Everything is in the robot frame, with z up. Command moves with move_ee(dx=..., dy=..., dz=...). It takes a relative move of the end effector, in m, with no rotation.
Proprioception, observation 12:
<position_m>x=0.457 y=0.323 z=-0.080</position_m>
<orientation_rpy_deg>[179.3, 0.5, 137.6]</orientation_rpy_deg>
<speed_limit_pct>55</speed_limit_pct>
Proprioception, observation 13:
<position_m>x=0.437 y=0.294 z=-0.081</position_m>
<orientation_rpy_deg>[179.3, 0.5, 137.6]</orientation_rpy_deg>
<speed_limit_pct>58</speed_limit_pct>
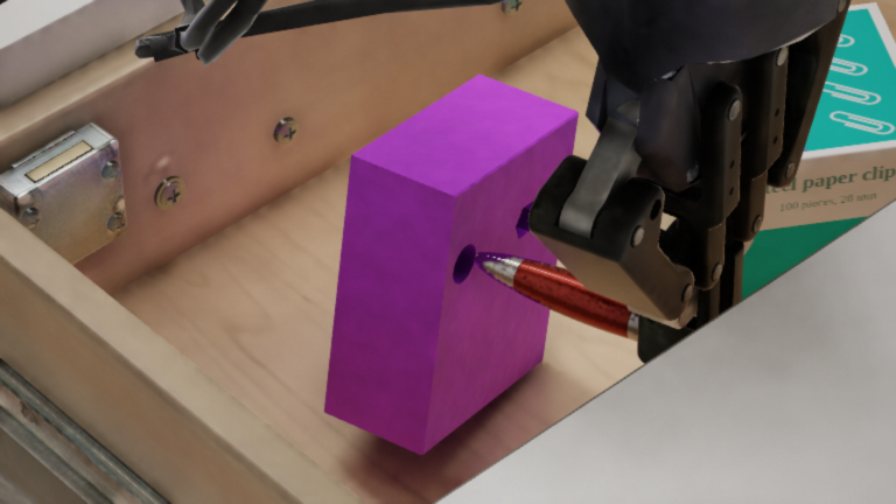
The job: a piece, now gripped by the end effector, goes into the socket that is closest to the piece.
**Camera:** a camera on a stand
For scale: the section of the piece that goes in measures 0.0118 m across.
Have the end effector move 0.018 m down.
move_ee(dx=0.000, dy=0.000, dz=-0.018)
